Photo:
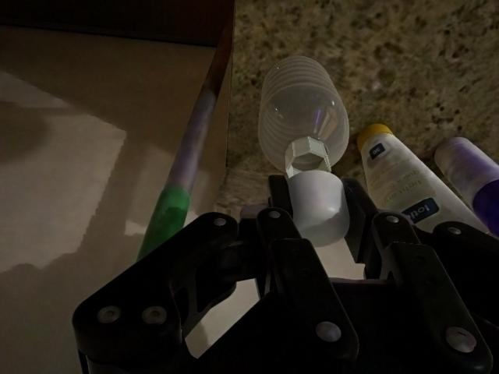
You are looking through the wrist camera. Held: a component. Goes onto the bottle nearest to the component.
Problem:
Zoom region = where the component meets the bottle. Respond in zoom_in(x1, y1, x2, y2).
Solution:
zoom_in(210, 110, 360, 260)
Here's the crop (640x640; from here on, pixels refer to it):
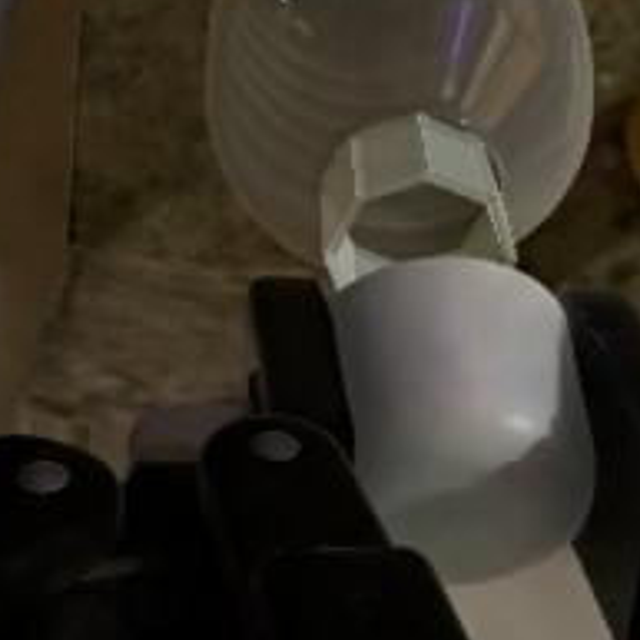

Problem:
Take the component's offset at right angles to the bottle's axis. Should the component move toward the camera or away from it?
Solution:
away
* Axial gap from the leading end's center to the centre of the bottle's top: 26 mm
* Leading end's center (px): (434, 353)

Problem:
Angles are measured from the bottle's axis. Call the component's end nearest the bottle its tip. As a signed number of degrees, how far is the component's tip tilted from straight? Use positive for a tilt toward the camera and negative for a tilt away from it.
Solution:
+16°

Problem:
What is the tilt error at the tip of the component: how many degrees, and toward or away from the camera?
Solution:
16° toward the camera
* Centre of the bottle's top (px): (419, 258)
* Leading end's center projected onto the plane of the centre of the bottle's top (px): (418, 245)
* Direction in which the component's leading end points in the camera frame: [0.01, -0.70, 0.71]
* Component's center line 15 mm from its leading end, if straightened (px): (446, 429)
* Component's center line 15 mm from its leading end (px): (450, 461)
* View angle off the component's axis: 46°
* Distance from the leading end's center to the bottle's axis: 2 mm
